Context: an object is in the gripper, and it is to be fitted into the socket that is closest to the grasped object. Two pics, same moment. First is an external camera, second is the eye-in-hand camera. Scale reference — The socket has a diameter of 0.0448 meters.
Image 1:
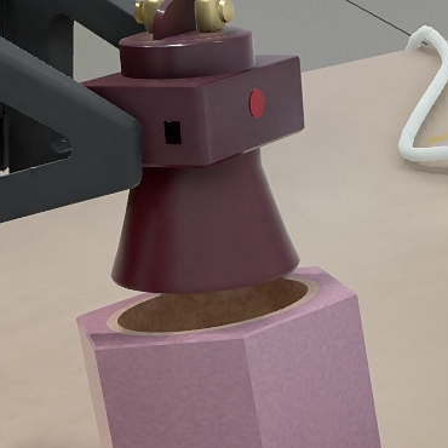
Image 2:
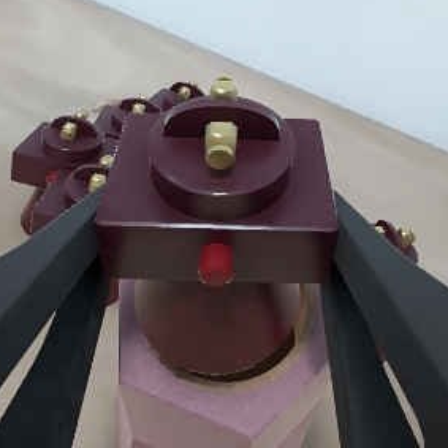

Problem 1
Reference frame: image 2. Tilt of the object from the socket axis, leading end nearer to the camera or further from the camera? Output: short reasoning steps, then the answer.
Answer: If it were straight, the object would be seen about 27° from end-on
It's seen about 32° from end-on
Its rear end leans 32 - 27 = 5° further from the camera, so its leading end points nearer to the camera
Final answer: Nearer
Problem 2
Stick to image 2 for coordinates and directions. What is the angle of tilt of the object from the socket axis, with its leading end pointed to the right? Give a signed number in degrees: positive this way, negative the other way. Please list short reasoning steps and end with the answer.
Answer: Leading end at (217, 287)
50 mm back along its center line: (221, 153)
If it were straight, that would be at (225, 169)
The difference has a component of 5.8 px to the left
At about 4.76 px/mm, that's 5.8 / 4.76 = 1.2 mm
Its rear end leans asin(1.2 / 50) = 1° that way, so its leading end points to the right
Final answer: +1
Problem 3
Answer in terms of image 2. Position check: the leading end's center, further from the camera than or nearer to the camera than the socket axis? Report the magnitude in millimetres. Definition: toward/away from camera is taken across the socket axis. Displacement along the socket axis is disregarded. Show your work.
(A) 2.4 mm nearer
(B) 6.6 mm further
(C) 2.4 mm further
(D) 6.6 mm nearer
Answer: Image 2: leading end at (217, 287), socket at (228, 293)
Image 1: leading end at (205, 269), socket at (212, 304)
Let g be the gap along the axis, d the offset away from image 2's camera, and s the offset to the right in image 2
s ≈ -3.0 mm
In image 2 it looks 1.2 mm out along the axis: 0.44 g + 0.9 d + 0.02 s = 1.2
In image 1 it looks 8.3 mm out along the axis: 0.97 g - 0.13 d - 0.18 s = 8.3
Solving: g = 7.7 mm, d = -2.4 mm
Final answer: A
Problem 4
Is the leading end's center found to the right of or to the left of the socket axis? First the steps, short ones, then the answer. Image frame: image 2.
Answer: Leading end at (217, 287), socket at (228, 293)
Gap along the axis ≈ 7.6 mm
Pushed straight in, it lands at (217, 301)
Its miss has a component of 10.5 px to the left
Scale that way ≈ 3.55 px/mm
Offset = 10.5 / 3.55 = 3.0 mm
Final answer: Left
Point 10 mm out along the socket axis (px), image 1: (205, 262)
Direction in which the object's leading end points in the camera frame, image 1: [0.07, 0.97, 0.25]
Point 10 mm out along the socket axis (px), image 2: (229, 276)
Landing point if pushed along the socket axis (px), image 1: (211, 300)
